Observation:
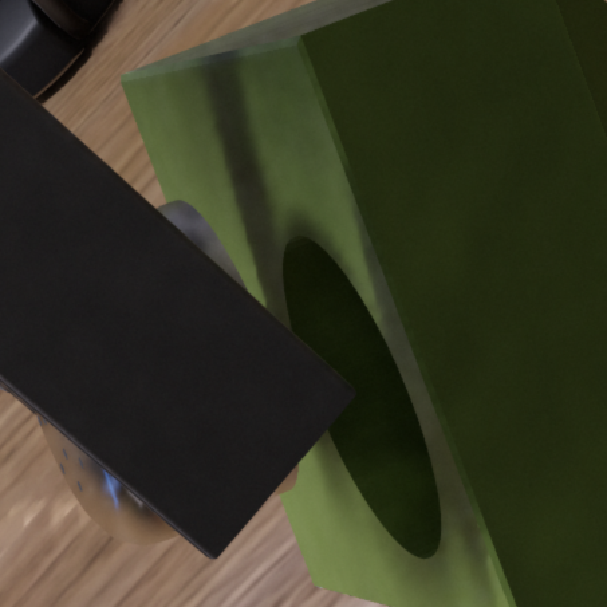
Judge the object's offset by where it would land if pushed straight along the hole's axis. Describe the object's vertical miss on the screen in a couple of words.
Too far up

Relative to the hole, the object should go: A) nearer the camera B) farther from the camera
B

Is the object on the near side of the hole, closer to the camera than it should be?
Yes

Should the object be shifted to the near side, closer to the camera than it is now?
No
